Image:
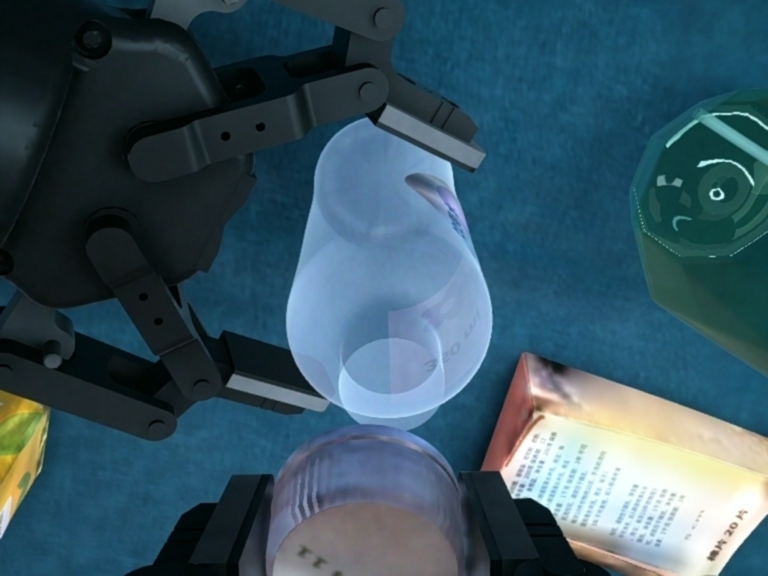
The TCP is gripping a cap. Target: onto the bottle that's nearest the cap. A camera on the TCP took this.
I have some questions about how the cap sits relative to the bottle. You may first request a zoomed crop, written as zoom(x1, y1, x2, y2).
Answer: zoom(210, 126, 660, 576)
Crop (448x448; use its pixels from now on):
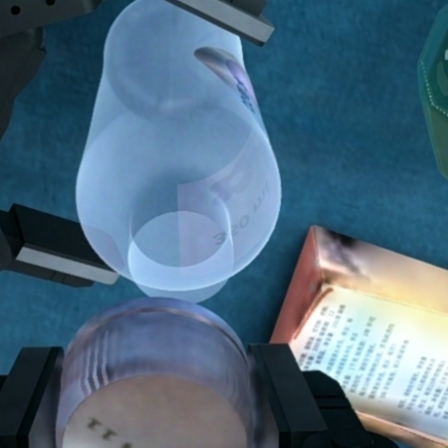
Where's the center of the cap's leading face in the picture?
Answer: (155, 373)
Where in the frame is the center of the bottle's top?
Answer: (181, 259)
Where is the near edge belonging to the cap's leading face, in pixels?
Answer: (151, 296)
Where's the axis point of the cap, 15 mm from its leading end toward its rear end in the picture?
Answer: (155, 434)
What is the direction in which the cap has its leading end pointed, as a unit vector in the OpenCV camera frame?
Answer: [-0.02, -0.43, 0.90]
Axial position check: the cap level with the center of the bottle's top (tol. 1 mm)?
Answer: No
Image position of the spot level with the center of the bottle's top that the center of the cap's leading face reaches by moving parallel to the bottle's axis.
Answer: (154, 241)
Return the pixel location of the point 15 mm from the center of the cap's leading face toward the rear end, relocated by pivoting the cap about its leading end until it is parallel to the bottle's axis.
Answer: (156, 429)
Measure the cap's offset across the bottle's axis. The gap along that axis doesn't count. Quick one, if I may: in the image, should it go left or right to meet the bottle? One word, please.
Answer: right
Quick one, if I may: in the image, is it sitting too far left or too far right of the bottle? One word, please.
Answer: left
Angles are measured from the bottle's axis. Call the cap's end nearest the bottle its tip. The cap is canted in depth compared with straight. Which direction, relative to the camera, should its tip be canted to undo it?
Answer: Away from the camera
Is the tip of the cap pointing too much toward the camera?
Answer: Yes
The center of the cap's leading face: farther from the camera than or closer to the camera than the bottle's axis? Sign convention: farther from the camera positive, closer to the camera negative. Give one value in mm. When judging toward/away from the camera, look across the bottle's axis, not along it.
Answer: -5.0
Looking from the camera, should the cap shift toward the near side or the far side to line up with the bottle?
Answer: Far side
